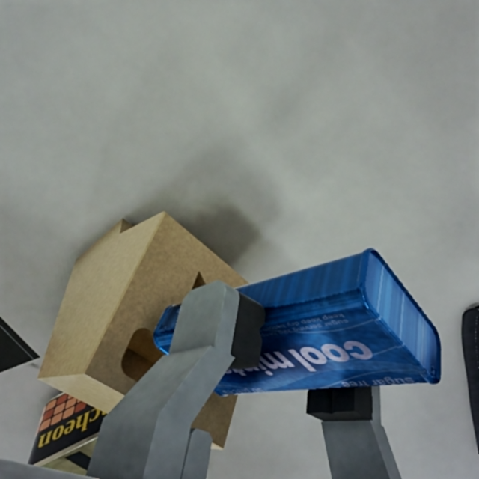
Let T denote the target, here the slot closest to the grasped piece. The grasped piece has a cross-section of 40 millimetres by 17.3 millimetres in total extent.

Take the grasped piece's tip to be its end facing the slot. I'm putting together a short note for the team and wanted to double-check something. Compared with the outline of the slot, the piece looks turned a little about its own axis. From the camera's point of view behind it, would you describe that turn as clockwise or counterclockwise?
Clockwise
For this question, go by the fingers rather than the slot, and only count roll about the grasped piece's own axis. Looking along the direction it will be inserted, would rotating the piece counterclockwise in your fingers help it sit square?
Yes
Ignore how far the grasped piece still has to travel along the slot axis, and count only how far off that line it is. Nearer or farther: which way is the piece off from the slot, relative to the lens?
Farther
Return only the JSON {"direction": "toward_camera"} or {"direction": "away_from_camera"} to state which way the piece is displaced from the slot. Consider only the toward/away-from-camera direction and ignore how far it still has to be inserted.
{"direction": "away_from_camera"}
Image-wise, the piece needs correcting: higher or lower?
Lower
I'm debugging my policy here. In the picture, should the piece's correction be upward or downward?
Downward
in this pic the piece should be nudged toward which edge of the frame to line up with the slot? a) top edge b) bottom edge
b
